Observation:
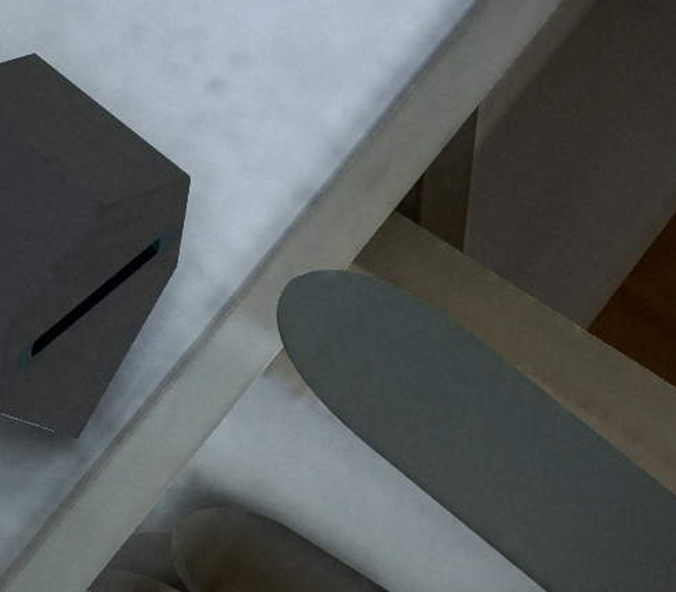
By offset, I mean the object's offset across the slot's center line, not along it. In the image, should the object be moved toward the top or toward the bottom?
Bottom
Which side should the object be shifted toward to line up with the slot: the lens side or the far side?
the lens side
